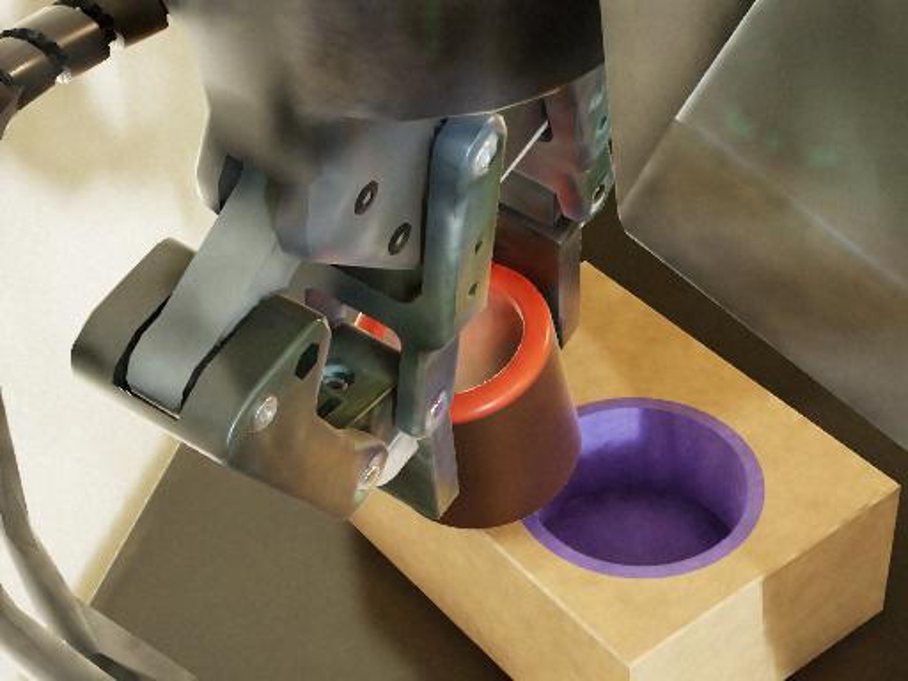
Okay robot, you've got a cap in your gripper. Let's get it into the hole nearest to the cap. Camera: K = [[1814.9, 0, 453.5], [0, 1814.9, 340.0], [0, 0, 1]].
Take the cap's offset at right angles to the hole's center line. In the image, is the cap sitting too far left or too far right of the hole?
Left
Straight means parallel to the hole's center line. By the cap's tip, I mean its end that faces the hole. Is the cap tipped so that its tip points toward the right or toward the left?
Its tip points toward the right.
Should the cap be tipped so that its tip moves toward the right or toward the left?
Its tip should move toward the left.
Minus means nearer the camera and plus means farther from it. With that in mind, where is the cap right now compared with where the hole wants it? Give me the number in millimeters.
+5.8 mm
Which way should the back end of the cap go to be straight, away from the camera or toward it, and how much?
Away from the camera, 10.5 degrees.
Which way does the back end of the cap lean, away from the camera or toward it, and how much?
Toward the camera, 10.5 degrees.
